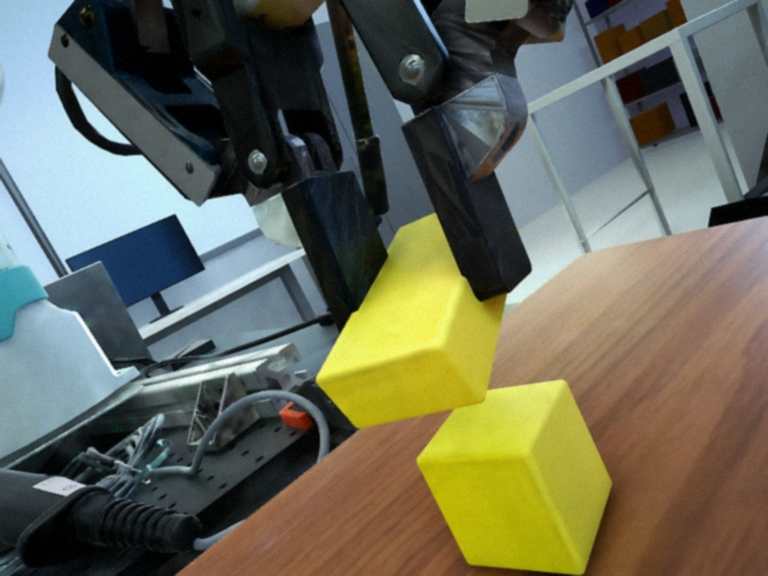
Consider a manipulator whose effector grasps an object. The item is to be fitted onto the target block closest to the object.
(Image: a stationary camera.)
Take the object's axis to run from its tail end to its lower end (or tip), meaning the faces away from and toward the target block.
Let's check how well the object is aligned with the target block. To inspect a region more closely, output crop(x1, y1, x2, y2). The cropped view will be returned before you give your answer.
crop(170, 110, 570, 510)
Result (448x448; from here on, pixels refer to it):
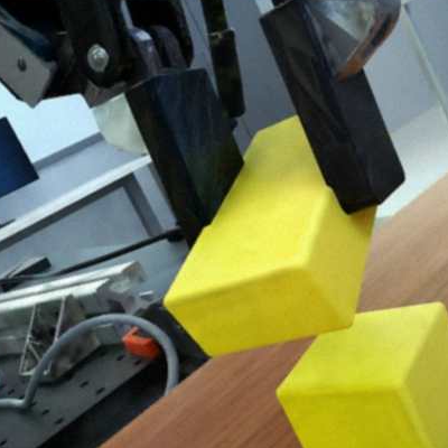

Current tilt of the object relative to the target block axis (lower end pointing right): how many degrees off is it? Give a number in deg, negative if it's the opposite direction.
6.4

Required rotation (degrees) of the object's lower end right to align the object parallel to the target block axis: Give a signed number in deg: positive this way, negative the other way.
-6.4

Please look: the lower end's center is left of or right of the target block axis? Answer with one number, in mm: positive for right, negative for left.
1.0

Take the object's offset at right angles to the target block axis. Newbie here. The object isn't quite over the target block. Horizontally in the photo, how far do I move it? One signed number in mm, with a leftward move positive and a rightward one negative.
+1.0 mm

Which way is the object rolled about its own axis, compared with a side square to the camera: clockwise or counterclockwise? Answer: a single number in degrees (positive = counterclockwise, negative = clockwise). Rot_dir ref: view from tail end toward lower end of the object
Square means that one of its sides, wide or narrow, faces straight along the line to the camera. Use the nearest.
-29.6

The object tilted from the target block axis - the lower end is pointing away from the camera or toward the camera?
away

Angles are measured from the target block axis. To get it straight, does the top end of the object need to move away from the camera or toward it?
Away

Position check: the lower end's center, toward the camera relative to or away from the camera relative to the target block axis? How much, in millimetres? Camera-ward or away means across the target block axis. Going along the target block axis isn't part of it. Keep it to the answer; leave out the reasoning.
away, 3.1 mm

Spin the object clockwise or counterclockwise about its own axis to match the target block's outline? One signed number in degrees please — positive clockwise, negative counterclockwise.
8.9
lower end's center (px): [312, 235]
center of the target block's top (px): [359, 344]
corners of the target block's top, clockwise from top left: [331, 314], [446, 297], [398, 386], [269, 392]
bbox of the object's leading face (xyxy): [208, 137, 394, 361]
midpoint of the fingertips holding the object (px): [300, 224]
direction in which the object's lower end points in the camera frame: [0.52, 0.77, 0.37]
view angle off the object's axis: 62.0°
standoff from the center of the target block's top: 24.0 mm
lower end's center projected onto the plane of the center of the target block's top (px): [361, 336]
